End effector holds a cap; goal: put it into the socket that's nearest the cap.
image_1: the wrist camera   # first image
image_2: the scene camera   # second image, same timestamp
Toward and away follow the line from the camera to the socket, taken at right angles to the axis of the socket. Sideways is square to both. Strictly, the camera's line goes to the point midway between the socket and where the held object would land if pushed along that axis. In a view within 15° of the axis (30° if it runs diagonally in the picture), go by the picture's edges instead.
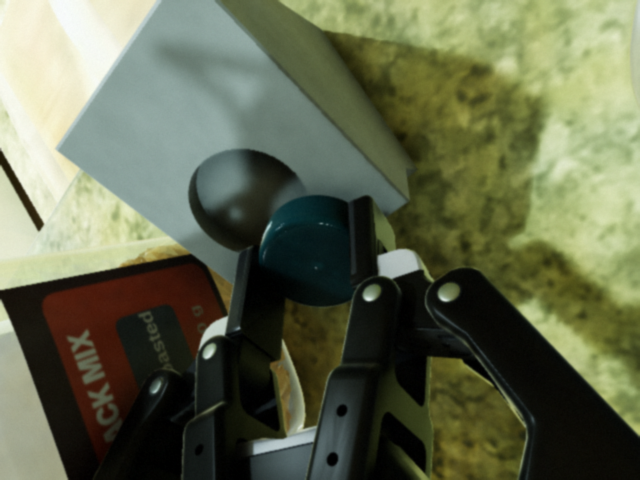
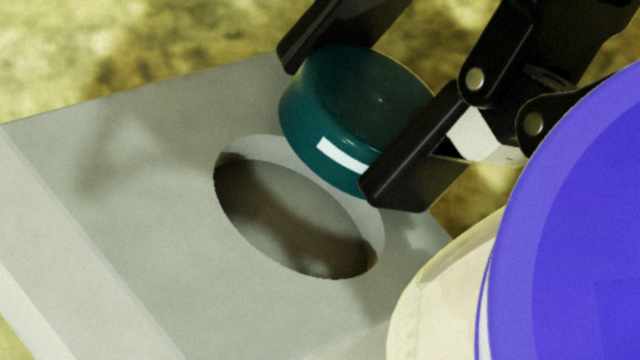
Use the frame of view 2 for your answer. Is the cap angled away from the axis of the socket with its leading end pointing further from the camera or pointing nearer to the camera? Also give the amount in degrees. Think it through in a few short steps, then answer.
Leading end at (351, 140)
10 mm back along its center line: (371, 112)
If it were straight, that would be at (370, 112)
The difference has a component of 0.4 px further from the camera
At about 2.37 px/mm, that's 0.4 / 2.37 = 0.2 mm
Its tail end leans asin(0.2 / 10) = 1° that way, so its leading end points nearer to the camera
=> 1° nearer
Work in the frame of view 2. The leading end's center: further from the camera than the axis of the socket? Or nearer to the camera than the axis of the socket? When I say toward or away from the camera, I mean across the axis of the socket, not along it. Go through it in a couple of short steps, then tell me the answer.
View 2: leading end at (351, 140), socket at (300, 205)
View 1: leading end at (320, 242), socket at (249, 206)
Let g be the gap along the axis, d the offset away from view 2's camera, and s the offset to the right in view 2
s ≈ 1.4 mm
In view 2 it looks 19.9 mm out along the axis: 0.79 g + 0.61 d = 19.9
In view 1 it looks 28.5 mm across the axis (right is positive): 1.0 d + 0.07 s = 28.5
Solving: g = 3.3 mm, d = 28.4 mm
=> Further
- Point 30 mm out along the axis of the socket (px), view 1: (226, 257)
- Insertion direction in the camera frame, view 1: [0.10, -0.58, 0.81]
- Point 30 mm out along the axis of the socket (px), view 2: (359, 117)
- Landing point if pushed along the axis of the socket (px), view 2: (345, 148)
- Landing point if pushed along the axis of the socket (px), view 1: (321, 237)
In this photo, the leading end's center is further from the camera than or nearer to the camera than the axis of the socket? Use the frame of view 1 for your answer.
Further
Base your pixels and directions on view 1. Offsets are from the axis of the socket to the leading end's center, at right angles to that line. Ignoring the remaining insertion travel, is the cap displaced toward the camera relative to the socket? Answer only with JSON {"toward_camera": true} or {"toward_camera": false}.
{"toward_camera": false}
